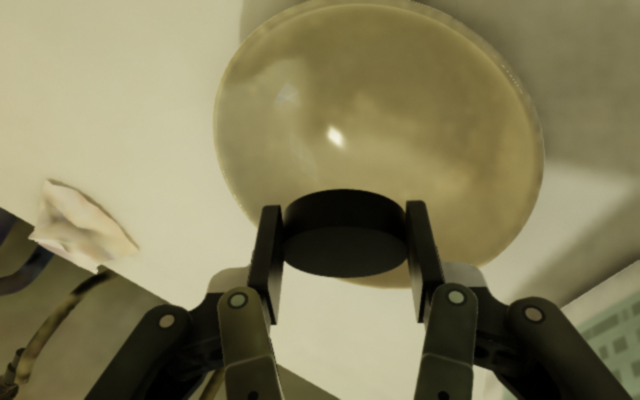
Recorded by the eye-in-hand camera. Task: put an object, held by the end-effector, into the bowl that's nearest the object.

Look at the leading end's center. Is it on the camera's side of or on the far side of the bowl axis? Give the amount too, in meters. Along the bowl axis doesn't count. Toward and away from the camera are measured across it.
Far side, 0.0078 m
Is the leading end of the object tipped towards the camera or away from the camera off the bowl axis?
Towards
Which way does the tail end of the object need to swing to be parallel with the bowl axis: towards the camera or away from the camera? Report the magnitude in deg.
Towards, 17°
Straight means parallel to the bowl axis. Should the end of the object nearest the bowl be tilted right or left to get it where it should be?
right
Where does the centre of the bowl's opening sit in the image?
[360, 174]
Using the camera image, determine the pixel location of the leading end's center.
[343, 221]
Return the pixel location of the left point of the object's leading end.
[282, 215]
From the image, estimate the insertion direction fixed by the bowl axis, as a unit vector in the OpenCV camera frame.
[0.29, -0.60, 0.74]
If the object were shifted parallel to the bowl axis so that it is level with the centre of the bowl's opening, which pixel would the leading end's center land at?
[356, 188]
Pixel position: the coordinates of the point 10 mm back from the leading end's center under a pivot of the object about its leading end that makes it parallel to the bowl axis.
[337, 238]
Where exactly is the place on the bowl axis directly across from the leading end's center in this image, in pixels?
[348, 207]
